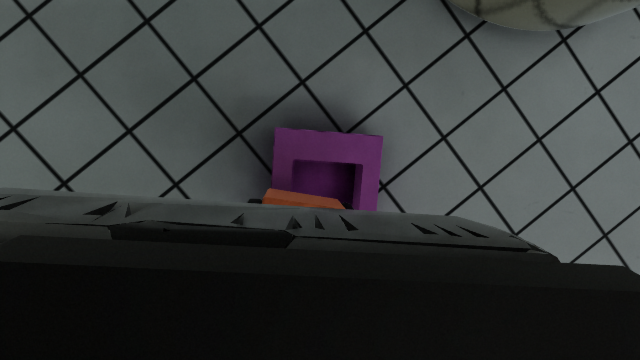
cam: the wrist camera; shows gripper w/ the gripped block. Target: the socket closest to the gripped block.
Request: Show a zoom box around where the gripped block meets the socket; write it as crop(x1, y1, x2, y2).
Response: crop(190, 140, 400, 350)
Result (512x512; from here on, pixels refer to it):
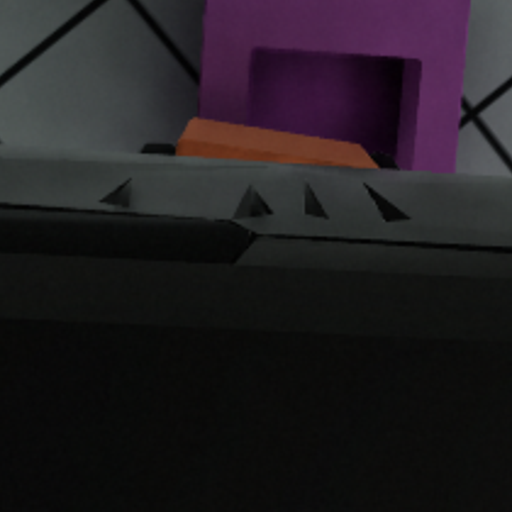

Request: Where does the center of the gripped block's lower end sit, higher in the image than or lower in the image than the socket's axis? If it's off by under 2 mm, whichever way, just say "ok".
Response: lower

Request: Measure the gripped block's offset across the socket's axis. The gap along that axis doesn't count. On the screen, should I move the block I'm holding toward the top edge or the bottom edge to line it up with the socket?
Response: top

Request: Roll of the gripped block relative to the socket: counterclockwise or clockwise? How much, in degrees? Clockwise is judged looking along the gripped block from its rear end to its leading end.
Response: clockwise, 5 degrees

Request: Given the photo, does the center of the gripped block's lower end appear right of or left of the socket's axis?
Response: left

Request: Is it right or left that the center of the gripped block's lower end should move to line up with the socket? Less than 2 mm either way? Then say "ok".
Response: right

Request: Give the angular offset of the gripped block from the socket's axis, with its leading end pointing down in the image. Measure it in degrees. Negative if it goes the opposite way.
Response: 1
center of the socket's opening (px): (330, 136)
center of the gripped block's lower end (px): (263, 213)
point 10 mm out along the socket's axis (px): (336, 143)
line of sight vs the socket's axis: 10 degrees
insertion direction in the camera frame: [-0.09, -0.11, 0.99]
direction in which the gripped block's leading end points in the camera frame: [-0.07, -0.09, 0.99]

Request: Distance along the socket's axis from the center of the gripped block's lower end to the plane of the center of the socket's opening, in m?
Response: Unclear when looking along the axis: probably 0.0000 to 0.0200 m. A look from the side would help.
